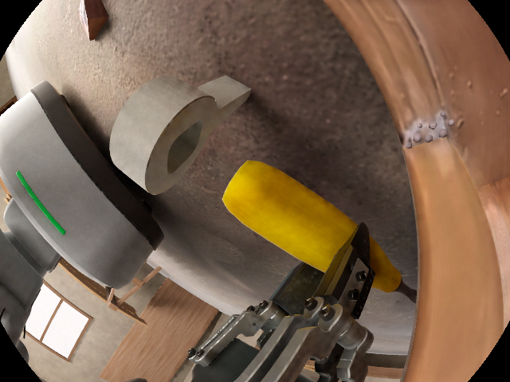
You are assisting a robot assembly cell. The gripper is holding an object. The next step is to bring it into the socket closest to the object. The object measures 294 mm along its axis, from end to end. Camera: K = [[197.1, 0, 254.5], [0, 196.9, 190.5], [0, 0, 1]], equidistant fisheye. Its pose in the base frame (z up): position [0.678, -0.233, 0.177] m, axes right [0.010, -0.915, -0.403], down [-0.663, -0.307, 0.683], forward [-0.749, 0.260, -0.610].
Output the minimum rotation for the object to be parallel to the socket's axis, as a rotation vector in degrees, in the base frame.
[0, 0, 0]
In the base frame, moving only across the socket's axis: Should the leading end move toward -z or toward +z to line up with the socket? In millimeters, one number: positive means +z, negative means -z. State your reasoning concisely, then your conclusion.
Move toward the bottom of the picture ≈ 0.0 mm, along [-0.55, 0.24, 0.80]
Move away from the viewer ≈ 4.7 mm, along [-0.73, 0.32, -0.60]
z: 0.0 × 0.8 + 4.7 × -0.6 = -2.8 mm
Final answer: -2.8
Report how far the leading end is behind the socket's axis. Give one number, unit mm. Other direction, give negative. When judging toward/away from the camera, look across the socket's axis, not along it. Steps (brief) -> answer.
Leading end at (232, 178), socket at (184, 147)
Gap along the axis ≈ 34.9 mm
Pushed straight in, it lands at (182, 146)
Its miss has a component of 2.8 px toward the viewer
Scale that way ≈ 0.6 px/mm
Offset = 2.8 / 0.6 = 4.7 mm
Final answer: -4.7
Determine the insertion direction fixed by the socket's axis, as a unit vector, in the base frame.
[0.40, 0.92, 0.00]
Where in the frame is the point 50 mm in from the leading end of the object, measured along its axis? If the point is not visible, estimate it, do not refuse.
(306, 226)
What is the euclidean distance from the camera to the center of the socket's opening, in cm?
12.0 cm
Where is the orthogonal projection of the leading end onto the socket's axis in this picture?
(233, 179)
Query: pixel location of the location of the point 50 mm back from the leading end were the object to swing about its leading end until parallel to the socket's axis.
(306, 226)
